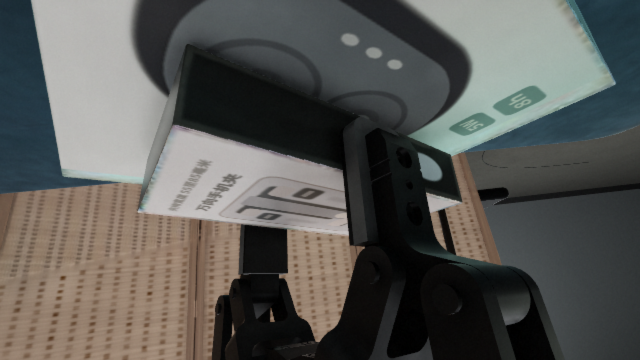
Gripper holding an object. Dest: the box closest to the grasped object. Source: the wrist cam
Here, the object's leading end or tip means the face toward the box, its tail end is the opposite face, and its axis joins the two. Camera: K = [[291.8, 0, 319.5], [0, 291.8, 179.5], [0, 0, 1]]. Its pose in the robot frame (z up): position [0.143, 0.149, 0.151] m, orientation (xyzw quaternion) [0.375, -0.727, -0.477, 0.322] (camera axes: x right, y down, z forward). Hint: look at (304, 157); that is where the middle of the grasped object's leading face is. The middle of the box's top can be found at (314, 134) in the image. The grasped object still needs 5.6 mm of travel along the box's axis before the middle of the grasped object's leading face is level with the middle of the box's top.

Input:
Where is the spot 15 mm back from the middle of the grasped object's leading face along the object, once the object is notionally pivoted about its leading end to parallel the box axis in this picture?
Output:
(308, 190)

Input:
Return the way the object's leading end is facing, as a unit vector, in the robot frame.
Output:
[-0.07, -0.02, -1.00]

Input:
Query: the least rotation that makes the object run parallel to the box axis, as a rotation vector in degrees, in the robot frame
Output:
[1, -4, 0]

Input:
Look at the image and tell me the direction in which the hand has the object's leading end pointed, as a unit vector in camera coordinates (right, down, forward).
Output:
[-0.05, -0.92, 0.38]

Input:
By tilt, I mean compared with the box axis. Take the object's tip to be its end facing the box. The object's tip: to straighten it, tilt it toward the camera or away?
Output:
Toward, by 3°.

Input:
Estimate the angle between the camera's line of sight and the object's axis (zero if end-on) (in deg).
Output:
63

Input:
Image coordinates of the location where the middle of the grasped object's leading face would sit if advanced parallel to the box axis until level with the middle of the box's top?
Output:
(303, 145)

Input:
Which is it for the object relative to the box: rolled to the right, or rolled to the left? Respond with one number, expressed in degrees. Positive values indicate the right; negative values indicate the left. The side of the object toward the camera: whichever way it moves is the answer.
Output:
0

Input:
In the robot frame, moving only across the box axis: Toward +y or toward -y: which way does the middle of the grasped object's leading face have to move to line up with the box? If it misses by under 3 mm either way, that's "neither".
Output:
-y

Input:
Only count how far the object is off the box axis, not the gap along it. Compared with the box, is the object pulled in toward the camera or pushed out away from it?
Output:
Pushed out

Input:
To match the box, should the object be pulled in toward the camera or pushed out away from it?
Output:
Pulled in

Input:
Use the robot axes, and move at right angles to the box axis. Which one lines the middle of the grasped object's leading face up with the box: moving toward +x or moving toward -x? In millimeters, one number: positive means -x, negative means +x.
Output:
-5.1
